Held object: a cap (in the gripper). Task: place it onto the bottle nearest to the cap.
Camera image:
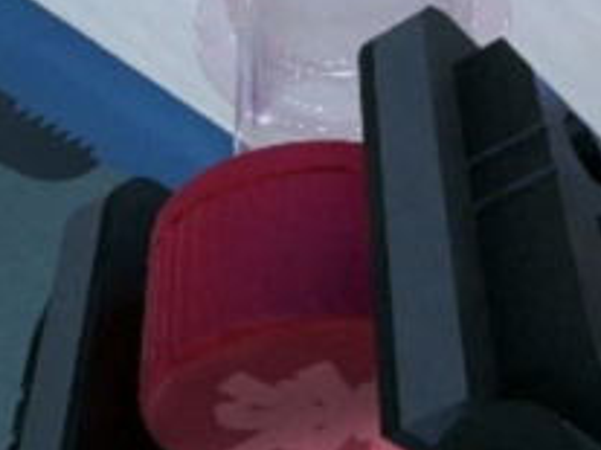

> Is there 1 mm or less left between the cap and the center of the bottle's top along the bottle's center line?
No
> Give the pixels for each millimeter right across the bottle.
10.6
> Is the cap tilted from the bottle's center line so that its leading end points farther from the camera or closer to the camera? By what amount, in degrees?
0°
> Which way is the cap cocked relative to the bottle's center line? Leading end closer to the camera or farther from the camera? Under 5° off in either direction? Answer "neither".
neither
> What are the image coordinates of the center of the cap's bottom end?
[318, 242]
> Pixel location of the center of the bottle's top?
[366, 147]
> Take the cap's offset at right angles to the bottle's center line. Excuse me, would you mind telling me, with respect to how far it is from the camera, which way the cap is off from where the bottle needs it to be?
Too far from the camera
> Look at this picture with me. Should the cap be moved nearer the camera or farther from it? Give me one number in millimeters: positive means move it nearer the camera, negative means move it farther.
+2 mm
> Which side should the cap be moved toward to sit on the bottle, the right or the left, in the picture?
right
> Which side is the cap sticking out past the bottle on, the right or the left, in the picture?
left
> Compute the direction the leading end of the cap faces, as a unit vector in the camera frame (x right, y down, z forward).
[-0.10, -0.67, 0.74]
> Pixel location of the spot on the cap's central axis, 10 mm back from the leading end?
[320, 343]
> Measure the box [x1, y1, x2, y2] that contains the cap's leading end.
[151, 138, 479, 329]
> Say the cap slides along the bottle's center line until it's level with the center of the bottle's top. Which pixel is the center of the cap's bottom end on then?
[314, 168]
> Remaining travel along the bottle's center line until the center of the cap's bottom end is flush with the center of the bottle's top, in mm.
8 mm
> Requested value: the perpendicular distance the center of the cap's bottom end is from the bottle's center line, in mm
6
